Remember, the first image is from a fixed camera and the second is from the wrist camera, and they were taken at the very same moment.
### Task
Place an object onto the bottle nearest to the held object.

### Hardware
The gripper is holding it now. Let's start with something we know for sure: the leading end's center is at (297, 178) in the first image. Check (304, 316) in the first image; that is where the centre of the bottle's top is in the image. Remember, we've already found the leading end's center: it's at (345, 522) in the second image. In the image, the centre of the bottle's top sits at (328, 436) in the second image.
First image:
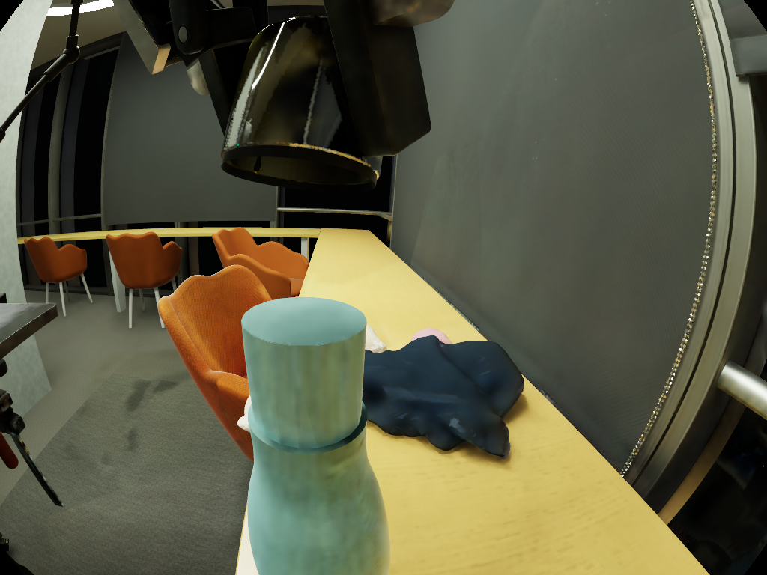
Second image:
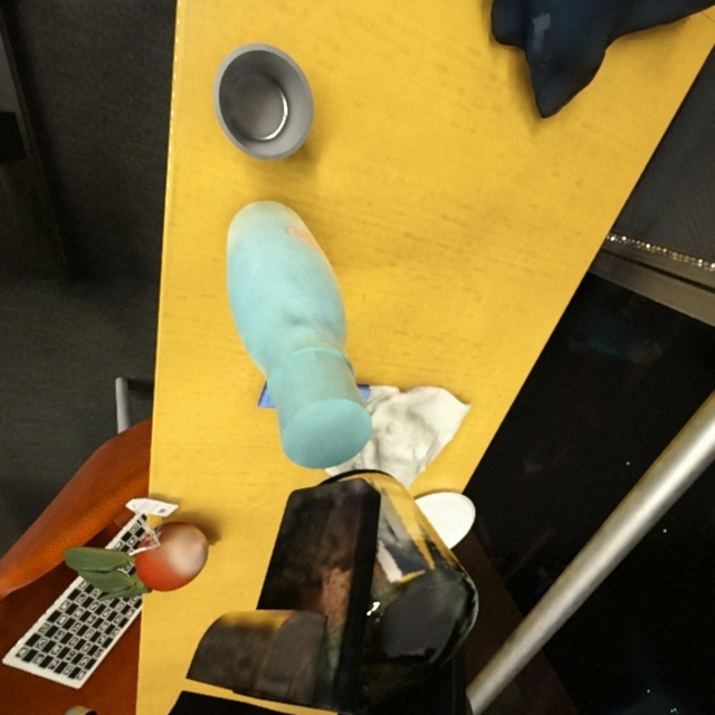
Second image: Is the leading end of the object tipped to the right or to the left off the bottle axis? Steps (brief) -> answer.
Leading end at (345, 522)
30 mm back along its center line: (397, 632)
If it were straight, that would be at (380, 645)
The difference has a component of 19.4 px to the right
At about 4.86 px/mm, that's 19.4 / 4.86 = 4.0 mm
Its rear end leans asin(4.0 / 30) = 8° that way, so its leading end points to the left
=> Left

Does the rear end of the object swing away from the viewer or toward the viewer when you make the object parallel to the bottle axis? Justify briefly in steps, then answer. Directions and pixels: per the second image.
Leading end at (345, 522)
30 mm back along its center line: (397, 632)
If it were straight, that would be at (380, 645)
The difference has a component of 4.3 px toward the viewer
At about 2.04 px/mm, that's 4.3 / 2.04 = 2.1 mm
Its rear end leans asin(2.1 / 30) = 4° that way, so its leading end points away from the viewer
=> Away

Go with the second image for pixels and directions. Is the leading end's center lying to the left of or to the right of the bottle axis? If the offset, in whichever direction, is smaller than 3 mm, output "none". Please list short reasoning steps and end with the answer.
Leading end at (345, 522), bottle at (328, 436)
Gap along the axis ≈ 33.8 mm
Pushed straight on, it lands at (321, 438)
Its miss has a component of 6.9 px to the left
Scale that way ≈ 2.94 px/mm
Offset = 6.9 / 2.94 = 2.3 mm
=> none
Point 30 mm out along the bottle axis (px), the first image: (306, 195)
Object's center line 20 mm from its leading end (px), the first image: (312, 101)
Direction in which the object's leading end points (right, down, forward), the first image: [-0.14, 0.98, 0.13]
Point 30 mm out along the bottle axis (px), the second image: (350, 508)
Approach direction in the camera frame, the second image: [-0.27, -0.51, 0.82]
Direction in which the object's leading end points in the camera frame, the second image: [-0.38, -0.41, 0.83]
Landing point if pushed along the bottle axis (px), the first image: (295, 317)

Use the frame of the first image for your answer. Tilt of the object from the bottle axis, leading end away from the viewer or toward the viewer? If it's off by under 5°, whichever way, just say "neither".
Toward

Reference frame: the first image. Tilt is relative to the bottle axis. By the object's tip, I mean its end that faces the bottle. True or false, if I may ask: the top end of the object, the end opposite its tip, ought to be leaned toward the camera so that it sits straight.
True
